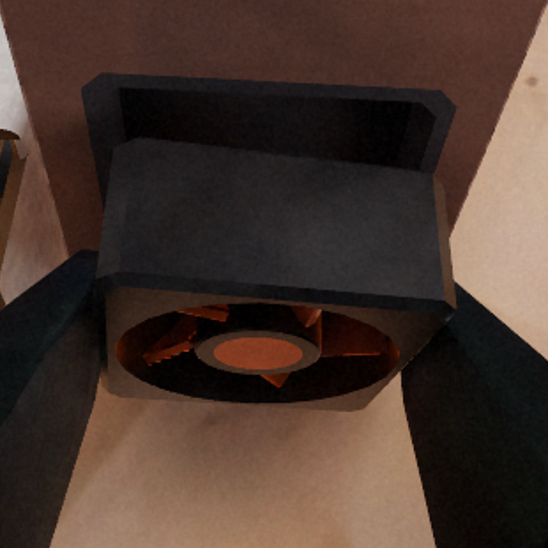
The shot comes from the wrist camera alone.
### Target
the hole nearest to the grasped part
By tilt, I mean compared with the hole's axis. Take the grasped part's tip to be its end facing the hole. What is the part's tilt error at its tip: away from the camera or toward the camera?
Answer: The tip is off by 7° toward the camera.
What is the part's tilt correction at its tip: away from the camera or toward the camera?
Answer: The tip needs 7° away from the camera.
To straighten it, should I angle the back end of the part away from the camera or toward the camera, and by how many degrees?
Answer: Toward the camera, 7 degrees
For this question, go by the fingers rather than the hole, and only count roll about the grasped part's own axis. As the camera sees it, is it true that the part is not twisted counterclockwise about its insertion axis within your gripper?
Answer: Yes
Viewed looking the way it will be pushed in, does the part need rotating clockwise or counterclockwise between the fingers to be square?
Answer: counterclockwise
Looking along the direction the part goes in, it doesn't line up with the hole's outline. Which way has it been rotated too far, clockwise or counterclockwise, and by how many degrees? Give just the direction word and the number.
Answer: clockwise 6
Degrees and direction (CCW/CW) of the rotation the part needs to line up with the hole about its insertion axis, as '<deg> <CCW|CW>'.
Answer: 6 CCW
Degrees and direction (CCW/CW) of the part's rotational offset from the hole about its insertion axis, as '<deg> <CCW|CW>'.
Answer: 6 CW
